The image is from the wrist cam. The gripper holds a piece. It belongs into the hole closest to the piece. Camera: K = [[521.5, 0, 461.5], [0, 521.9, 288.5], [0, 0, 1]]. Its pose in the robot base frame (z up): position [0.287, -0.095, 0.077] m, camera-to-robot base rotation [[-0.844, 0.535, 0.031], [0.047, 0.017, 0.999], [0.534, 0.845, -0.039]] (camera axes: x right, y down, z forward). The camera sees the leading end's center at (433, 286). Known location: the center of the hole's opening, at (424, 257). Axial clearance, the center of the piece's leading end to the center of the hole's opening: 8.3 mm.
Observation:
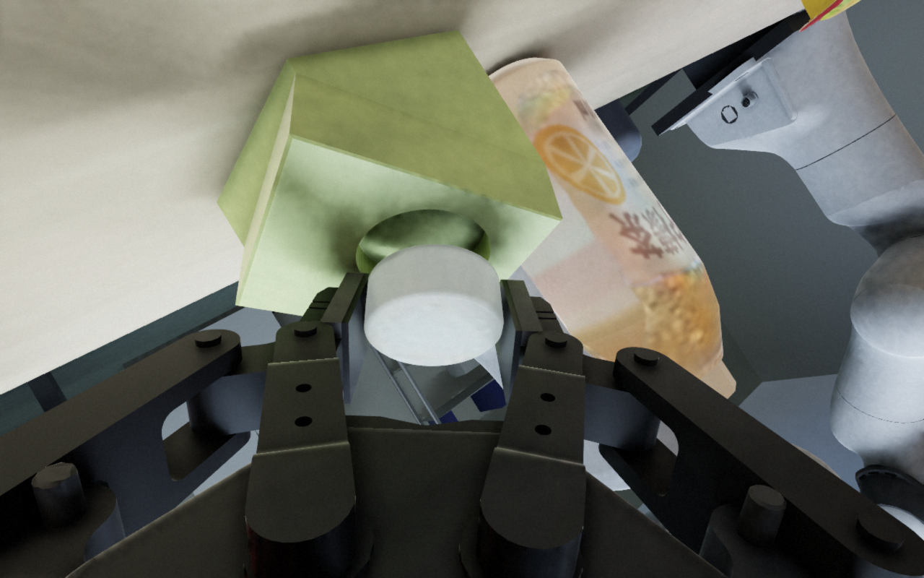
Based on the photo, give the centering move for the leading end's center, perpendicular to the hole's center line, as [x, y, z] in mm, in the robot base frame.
[0.5, -3.3, -2.6]
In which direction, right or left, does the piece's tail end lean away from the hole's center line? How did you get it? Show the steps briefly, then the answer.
Leading end at (433, 286)
10 mm back along its center line: (434, 314)
If it were straight, that would be at (437, 314)
The difference has a component of 2.9 px left
At about 3.51 px/mm, that's 2.9 / 3.51 = 0.8 mm
Its tail end leans asin(0.8 / 10) = 5° that way, so its leading end points right
Final answer: Left
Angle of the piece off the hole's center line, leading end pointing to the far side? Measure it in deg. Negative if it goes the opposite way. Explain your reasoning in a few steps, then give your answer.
Leading end at (433, 286)
10 mm back along its center line: (434, 314)
If it were straight, that would be at (437, 314)
The difference has a component of 0.2 px to the near side
At about 1.92 px/mm, that's 0.2 / 1.92 = 0.1 mm
Its tail end leans asin(0.1 / 10) = 1° that way, so its leading end points to the far side
Final answer: 1
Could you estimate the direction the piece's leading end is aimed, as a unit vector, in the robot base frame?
[-0.38, 0.58, -0.72]
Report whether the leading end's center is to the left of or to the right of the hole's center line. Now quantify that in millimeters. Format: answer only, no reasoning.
Right, 1.9 mm
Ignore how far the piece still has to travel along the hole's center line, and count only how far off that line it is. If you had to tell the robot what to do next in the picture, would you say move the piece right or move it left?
I'd say move it left.
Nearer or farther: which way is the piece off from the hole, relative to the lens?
Farther
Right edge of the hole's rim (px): (490, 250)
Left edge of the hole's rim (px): (356, 264)
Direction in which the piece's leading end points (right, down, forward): [-0.04, -0.80, 0.59]
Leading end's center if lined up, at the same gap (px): (426, 279)
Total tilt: 5°
